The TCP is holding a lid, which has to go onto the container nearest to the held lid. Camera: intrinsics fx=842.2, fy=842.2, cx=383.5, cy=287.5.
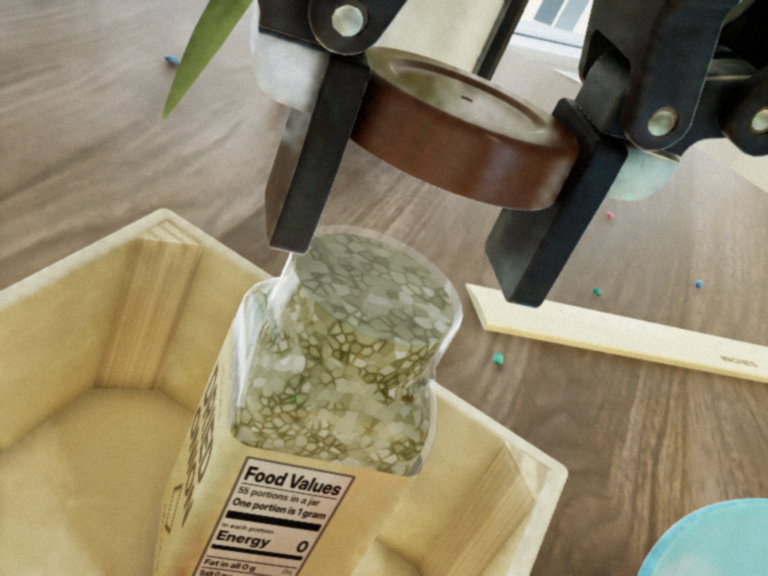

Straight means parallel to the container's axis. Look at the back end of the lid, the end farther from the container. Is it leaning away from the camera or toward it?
Away
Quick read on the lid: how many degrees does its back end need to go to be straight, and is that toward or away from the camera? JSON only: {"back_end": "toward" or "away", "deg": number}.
{"back_end": "toward", "deg": 7}
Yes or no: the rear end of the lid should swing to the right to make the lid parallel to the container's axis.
yes
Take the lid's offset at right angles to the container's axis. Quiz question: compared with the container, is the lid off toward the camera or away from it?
Away from it
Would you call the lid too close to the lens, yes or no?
No
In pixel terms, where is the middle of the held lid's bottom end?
(443, 152)
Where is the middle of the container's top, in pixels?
(379, 280)
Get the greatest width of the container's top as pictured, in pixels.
183
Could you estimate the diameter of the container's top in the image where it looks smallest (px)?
99
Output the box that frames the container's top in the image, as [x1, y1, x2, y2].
[291, 224, 463, 345]
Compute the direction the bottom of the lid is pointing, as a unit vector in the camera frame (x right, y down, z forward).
[-0.36, 0.83, 0.43]
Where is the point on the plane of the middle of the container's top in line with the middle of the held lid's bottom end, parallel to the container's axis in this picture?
(386, 265)
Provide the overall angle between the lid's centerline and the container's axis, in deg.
8
